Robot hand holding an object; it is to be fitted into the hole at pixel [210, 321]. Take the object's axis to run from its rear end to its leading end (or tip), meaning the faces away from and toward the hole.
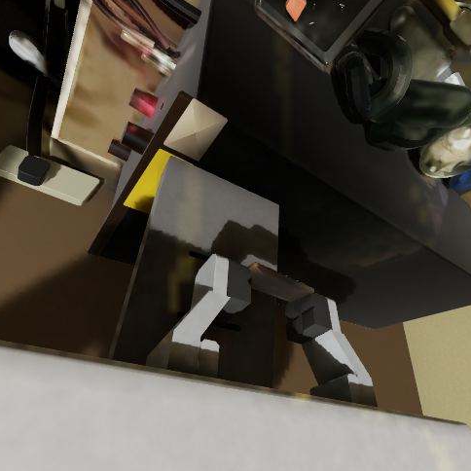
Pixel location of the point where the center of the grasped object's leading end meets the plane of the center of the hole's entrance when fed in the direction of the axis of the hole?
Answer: (230, 311)
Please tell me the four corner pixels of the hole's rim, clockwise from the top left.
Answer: (177, 311), (240, 325), (239, 331), (176, 317)
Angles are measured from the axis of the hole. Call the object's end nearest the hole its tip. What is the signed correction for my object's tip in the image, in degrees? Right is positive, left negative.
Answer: 4°
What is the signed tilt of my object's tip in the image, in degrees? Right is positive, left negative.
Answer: -4°
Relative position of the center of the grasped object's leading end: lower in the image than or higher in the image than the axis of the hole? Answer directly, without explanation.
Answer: higher
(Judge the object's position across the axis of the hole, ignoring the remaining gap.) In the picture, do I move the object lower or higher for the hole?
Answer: Move it lower in the picture.
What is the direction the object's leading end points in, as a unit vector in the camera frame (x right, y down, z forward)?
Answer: [-0.60, 0.39, 0.69]
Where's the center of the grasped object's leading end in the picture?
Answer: (262, 290)
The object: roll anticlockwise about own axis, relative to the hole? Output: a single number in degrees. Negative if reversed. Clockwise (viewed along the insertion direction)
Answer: -2
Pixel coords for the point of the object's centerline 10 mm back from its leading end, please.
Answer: (277, 282)
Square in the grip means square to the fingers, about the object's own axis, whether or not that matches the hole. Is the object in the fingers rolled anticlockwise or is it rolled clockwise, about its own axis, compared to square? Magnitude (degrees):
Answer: 1° clockwise
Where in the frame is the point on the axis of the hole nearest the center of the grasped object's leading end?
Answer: (240, 302)
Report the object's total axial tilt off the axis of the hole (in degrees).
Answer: 4
